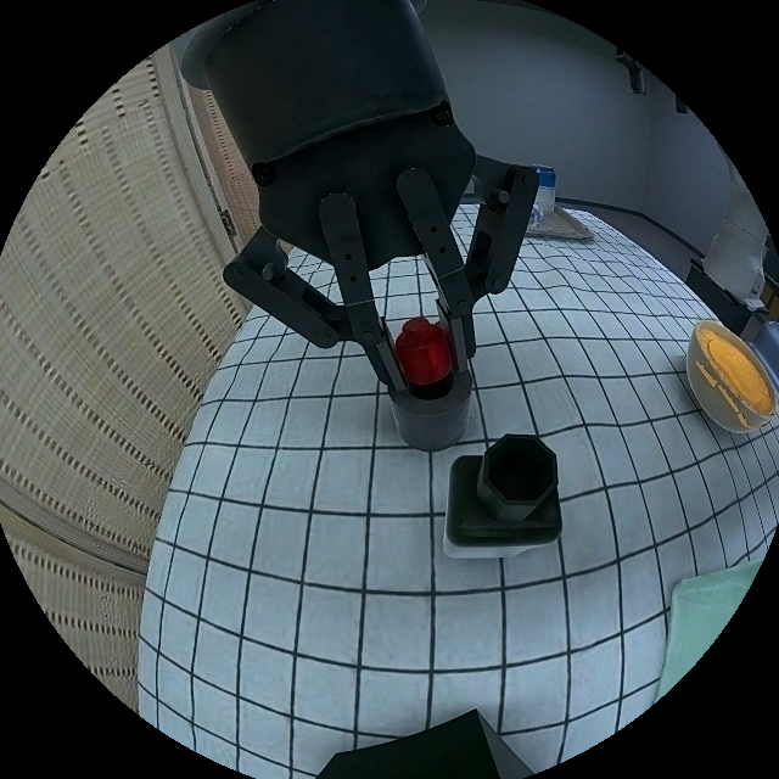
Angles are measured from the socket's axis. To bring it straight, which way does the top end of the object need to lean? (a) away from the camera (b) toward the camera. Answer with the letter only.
b
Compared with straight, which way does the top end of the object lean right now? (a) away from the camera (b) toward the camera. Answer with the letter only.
a
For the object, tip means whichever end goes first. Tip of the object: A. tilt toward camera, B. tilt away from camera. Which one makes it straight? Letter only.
B
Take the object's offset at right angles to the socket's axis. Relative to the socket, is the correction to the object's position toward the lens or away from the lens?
Toward the lens
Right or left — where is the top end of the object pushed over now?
It is pushed over to the left.
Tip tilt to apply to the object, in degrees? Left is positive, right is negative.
+10°
